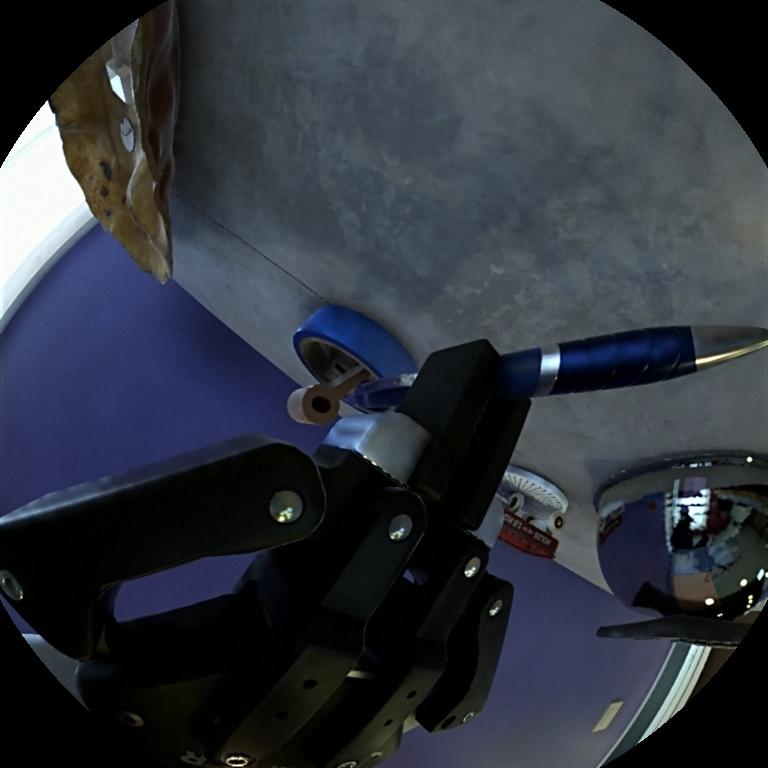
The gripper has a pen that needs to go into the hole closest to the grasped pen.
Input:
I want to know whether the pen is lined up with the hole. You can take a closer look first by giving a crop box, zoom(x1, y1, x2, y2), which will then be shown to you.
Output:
zoom(260, 330, 400, 470)
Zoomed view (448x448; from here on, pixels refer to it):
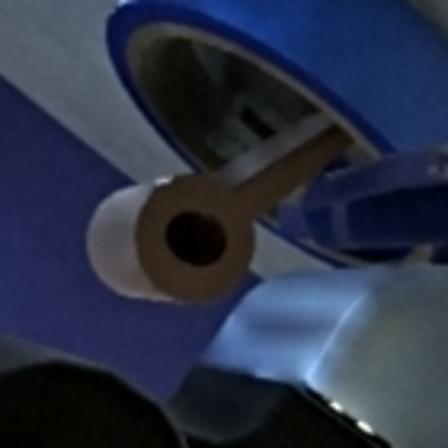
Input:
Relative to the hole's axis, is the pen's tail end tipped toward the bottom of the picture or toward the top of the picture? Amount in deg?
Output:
up, 1°
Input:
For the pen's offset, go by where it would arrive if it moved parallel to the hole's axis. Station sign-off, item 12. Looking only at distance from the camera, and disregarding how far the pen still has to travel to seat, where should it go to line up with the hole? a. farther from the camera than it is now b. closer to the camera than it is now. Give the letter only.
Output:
a
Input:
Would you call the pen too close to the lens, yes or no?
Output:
Yes
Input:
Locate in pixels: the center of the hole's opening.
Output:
[196, 238]
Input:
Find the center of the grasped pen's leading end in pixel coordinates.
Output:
[292, 217]
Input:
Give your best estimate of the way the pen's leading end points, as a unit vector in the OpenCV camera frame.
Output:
[-0.53, 0.10, 0.84]
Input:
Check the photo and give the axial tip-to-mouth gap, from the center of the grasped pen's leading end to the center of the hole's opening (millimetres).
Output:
56 mm
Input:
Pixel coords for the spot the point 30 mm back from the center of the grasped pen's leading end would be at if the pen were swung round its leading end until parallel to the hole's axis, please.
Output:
[401, 206]
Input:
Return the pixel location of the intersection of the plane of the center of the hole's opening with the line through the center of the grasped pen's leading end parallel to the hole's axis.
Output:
[172, 229]
